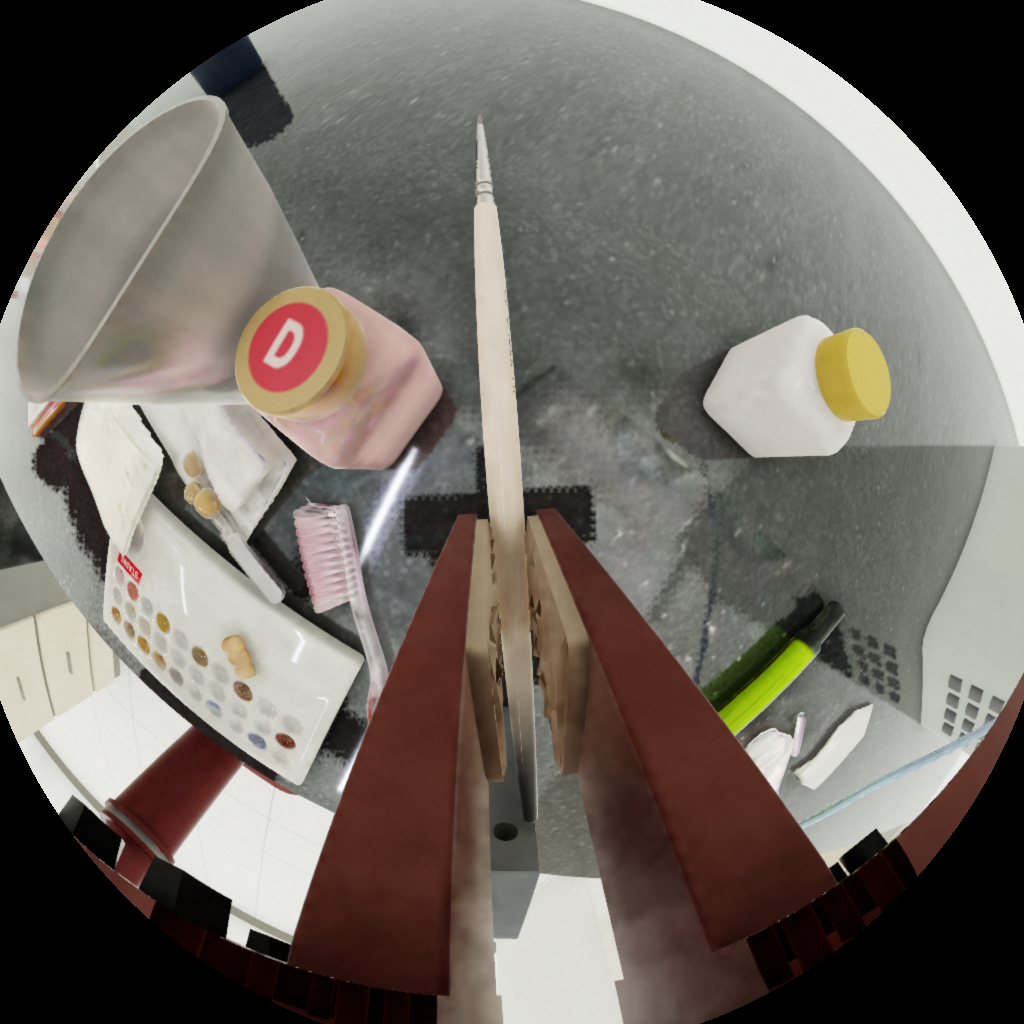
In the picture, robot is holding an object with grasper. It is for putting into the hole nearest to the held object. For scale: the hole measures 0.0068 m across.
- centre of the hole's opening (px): x=505, y=831
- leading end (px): x=530, y=819
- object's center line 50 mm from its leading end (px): x=519, y=675
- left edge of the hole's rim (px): x=492, y=829
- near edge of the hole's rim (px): x=503, y=840
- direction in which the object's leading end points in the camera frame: [0.07, 0.99, 0.10]
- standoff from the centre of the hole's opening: 2 mm
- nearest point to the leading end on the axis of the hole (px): x=505, y=827
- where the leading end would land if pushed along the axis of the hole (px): x=529, y=824
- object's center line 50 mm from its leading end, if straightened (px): x=557, y=673
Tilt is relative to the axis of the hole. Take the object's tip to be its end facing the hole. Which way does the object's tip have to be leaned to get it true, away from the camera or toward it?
Toward
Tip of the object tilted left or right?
Right
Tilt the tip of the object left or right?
Left
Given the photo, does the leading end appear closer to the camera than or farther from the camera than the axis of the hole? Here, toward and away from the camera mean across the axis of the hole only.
farther
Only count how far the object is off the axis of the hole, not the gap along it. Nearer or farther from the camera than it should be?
farther
